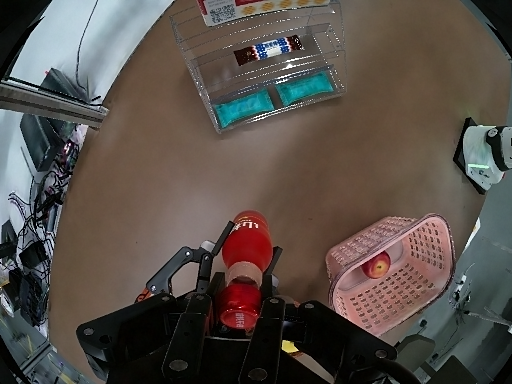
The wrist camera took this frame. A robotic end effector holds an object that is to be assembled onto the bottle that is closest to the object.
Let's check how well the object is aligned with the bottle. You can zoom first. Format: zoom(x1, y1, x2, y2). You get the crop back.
zoom(190, 240, 290, 340)
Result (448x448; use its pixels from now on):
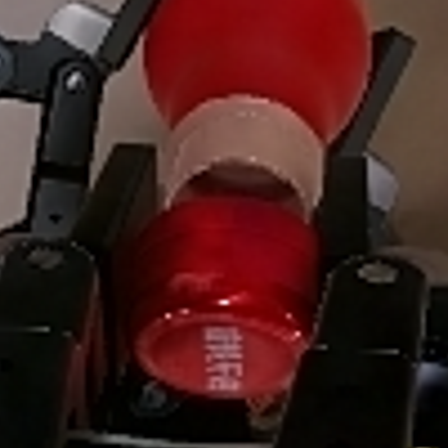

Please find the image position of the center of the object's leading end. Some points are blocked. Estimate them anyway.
(232, 252)

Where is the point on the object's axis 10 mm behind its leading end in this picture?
(227, 306)

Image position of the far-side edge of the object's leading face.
(223, 302)

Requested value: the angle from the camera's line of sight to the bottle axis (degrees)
31

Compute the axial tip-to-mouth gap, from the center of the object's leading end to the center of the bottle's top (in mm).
9.1

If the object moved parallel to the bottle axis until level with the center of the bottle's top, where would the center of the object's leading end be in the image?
(236, 222)

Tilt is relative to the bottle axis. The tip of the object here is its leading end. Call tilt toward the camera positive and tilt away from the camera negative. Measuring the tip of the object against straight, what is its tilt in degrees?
+21°

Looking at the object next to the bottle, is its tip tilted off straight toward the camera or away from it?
Its tip is tilted off toward the camera.
